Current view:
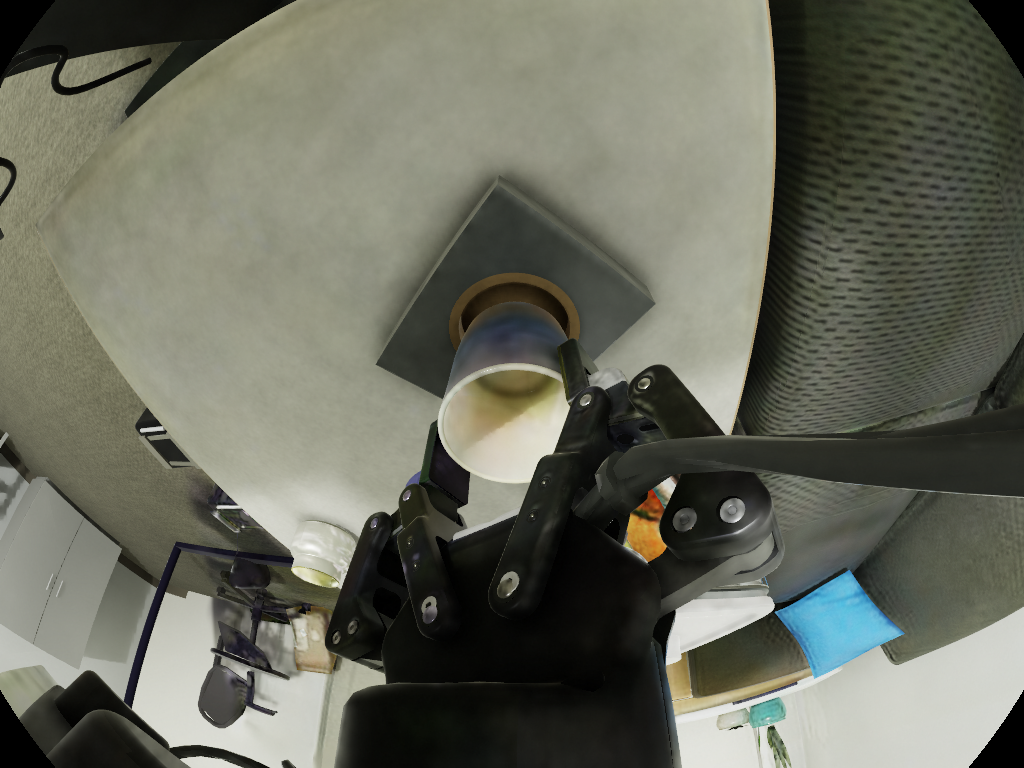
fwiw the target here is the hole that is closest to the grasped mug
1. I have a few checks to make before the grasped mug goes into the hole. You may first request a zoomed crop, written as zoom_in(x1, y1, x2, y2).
zoom_in(380, 180, 690, 490)
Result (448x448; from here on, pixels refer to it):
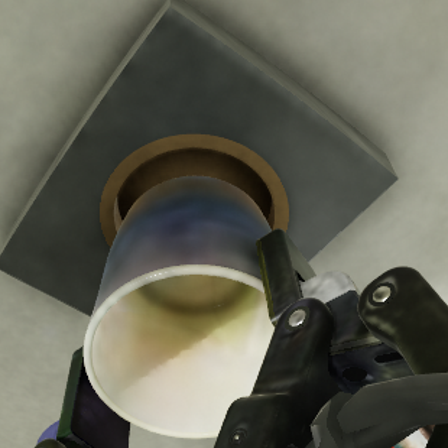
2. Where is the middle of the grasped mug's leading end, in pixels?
(194, 242)
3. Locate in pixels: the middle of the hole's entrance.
(194, 219)
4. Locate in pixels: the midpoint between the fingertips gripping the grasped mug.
(187, 303)
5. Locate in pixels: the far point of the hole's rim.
(193, 280)
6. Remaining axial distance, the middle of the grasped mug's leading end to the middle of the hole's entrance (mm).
14.4 mm
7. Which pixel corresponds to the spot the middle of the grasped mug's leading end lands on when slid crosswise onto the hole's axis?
(193, 241)
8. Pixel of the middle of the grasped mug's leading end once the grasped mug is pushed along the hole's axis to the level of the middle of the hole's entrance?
(195, 219)
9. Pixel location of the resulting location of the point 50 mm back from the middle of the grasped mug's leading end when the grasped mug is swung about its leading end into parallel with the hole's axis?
(193, 342)
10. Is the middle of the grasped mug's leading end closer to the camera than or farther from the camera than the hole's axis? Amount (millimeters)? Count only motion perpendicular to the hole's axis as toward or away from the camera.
farther, 0.3 mm
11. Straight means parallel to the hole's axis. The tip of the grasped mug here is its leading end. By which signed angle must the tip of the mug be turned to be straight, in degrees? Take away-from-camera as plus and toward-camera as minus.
-7.4°
